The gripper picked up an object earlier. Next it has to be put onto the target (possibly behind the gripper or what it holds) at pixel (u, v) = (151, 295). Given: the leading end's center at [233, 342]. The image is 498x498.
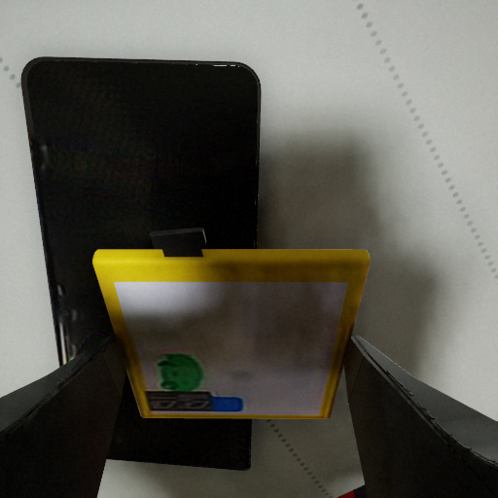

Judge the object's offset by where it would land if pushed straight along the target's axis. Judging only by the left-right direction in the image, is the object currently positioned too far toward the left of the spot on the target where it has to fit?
No

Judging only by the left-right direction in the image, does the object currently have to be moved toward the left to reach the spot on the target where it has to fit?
Yes

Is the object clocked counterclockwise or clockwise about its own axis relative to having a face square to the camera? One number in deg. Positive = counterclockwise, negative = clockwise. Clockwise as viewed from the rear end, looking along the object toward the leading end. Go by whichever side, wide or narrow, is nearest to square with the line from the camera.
2

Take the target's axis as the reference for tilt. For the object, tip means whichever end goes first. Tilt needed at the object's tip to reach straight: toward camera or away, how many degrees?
Away, 24°

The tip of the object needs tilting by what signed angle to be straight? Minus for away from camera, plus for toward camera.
-24°

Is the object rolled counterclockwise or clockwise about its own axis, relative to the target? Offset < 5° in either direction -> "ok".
ok
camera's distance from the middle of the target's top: 17.9 cm
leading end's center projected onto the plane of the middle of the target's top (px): [238, 298]
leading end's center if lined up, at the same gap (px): [131, 339]
